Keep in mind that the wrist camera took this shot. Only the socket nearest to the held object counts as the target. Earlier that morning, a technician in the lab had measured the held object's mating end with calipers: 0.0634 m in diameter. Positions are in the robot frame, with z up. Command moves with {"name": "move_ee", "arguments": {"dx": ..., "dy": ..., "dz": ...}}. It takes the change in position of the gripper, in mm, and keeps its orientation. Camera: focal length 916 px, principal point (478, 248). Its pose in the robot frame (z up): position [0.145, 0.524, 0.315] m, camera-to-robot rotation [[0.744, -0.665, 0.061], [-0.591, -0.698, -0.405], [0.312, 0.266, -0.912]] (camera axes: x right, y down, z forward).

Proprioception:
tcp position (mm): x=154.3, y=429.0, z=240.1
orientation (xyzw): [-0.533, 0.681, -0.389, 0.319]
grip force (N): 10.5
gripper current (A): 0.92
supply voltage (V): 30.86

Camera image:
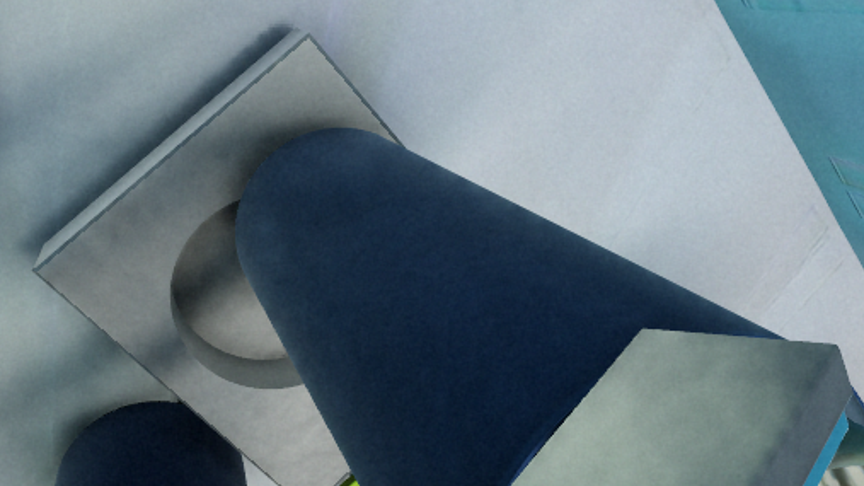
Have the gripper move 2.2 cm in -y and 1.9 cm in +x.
{"name": "move_ee", "arguments": {"dx": 19.0, "dy": -22.0, "dz": 0.0}}

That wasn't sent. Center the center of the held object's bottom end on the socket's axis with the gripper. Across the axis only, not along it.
{"name": "move_ee", "arguments": {"dx": -28.4, "dy": -5.8, "dz": 0.0}}

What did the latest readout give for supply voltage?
30.86 V
